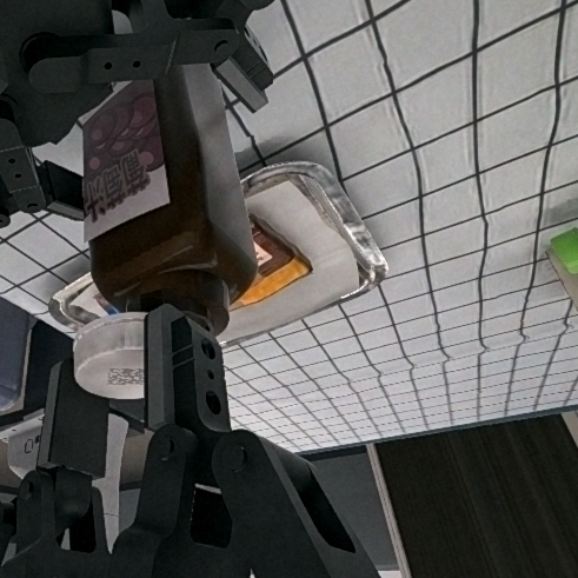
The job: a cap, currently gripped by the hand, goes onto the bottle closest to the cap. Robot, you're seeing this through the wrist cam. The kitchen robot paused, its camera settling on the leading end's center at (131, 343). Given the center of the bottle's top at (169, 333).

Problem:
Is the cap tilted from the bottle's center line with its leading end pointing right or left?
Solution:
Left

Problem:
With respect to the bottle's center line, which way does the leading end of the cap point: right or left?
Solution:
Left

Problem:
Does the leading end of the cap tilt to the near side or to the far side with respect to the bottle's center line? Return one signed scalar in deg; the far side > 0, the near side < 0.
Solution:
0.8

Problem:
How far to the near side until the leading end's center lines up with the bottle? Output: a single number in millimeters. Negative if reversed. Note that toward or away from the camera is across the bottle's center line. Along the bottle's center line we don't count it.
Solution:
-12

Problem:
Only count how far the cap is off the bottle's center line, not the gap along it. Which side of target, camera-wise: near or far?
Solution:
Near.

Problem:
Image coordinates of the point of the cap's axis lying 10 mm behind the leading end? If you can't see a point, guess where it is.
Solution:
(132, 369)

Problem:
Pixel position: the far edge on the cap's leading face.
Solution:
(134, 368)

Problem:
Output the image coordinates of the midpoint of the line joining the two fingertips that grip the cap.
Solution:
(124, 362)

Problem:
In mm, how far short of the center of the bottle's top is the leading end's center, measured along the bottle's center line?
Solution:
10 mm

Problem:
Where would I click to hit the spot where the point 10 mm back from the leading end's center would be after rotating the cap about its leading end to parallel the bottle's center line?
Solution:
(131, 370)

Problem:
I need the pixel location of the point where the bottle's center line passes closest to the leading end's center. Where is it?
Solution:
(170, 357)

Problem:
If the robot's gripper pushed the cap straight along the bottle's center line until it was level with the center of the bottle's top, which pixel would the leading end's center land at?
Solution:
(130, 317)
